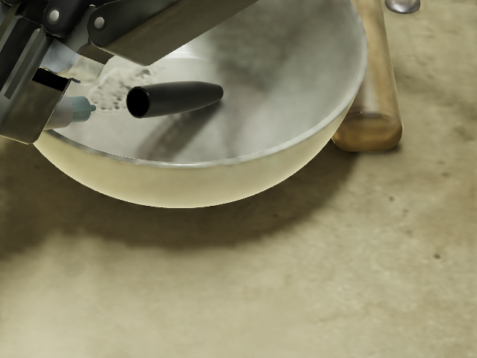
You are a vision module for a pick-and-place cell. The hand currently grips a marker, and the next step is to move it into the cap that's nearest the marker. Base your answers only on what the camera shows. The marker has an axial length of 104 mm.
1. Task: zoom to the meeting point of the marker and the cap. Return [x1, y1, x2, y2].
[0, 0, 180, 180]
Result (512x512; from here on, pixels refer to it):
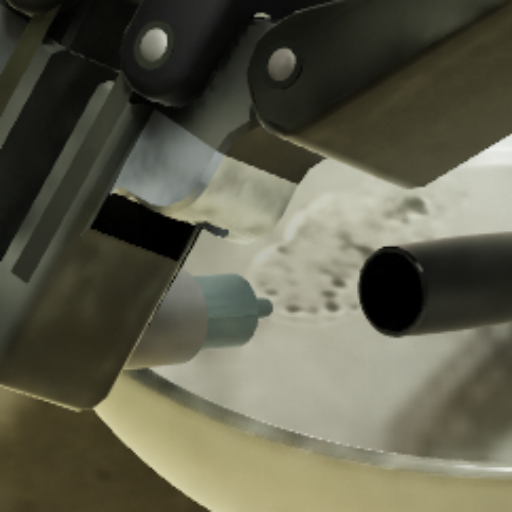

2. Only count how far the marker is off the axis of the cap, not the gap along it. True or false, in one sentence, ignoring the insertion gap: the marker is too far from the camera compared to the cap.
False, it is not too far from the camera.

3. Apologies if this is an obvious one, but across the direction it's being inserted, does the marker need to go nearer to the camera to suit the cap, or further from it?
further

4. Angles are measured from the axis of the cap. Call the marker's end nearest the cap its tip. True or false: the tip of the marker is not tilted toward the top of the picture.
True

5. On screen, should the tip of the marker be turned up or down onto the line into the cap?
up

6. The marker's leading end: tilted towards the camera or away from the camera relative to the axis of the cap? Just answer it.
towards

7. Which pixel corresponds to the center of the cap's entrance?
[391, 292]

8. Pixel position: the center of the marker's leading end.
[270, 307]

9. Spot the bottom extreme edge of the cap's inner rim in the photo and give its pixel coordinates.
[396, 332]

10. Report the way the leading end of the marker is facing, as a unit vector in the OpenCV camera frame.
[0.65, -0.09, 0.75]

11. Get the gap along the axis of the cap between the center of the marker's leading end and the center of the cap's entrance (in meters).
0.0304 m

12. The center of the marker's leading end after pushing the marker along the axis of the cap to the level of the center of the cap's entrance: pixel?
[421, 287]

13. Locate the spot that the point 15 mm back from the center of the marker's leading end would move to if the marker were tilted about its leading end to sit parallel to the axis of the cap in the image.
[191, 317]
